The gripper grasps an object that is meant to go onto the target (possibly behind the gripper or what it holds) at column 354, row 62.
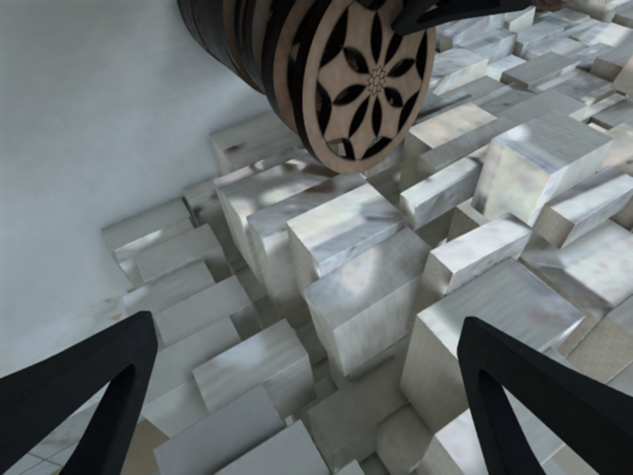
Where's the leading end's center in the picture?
(366, 77)
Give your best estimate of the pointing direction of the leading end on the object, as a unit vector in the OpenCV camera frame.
[-0.68, -0.44, 0.59]
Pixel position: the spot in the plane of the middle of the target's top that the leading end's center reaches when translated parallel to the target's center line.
(346, 65)
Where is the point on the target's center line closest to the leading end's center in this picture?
(374, 74)
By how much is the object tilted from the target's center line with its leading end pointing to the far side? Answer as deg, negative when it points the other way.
-5.7
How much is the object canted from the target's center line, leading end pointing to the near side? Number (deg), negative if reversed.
5.7
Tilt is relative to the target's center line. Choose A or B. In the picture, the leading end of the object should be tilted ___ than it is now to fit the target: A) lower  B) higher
B
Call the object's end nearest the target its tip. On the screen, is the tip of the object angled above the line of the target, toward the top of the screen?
No
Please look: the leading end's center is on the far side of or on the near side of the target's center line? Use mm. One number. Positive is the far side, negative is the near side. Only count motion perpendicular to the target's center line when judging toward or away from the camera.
-6
